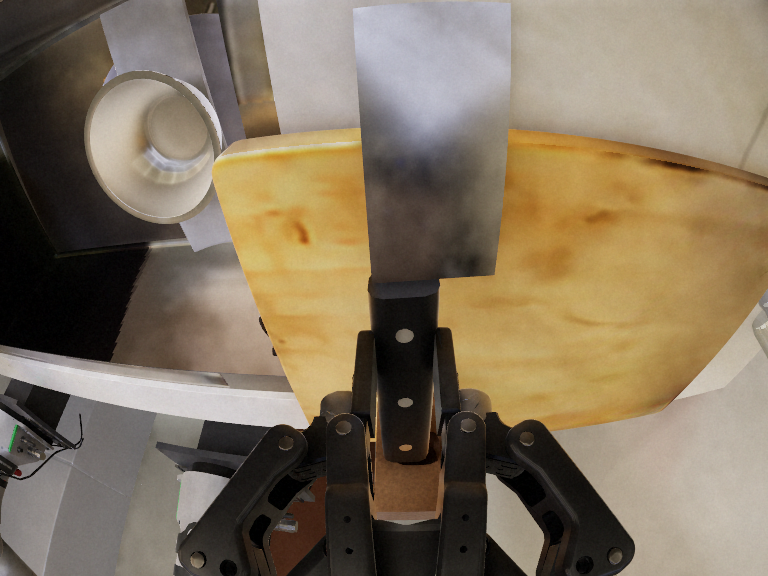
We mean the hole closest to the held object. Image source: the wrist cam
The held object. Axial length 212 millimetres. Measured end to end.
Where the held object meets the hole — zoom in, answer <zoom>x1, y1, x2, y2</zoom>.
<zoom>320, 350, 490, 520</zoom>
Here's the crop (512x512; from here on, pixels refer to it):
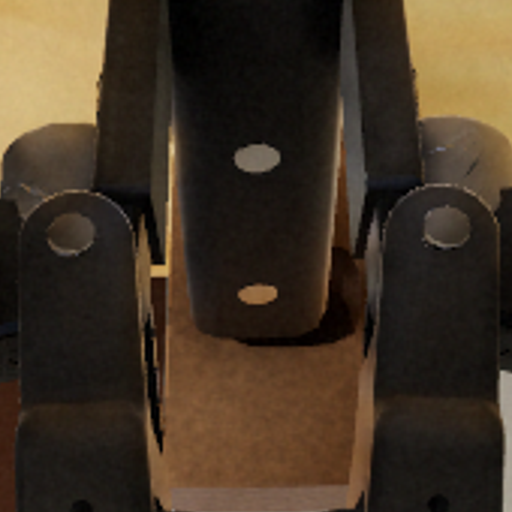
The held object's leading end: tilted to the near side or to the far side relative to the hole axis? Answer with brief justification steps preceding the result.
If it were straight, the held object would be seen about 20° from end-on
It's seen about 30° from end-on
Its tail end leans 30 - 20 = 10° to the far side, so its leading end points to the near side
So: Near side
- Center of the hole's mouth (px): [289, 294]
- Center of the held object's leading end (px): [257, 294]
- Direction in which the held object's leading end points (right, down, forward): [0.06, 0.83, 0.56]
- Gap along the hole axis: 1.5 mm
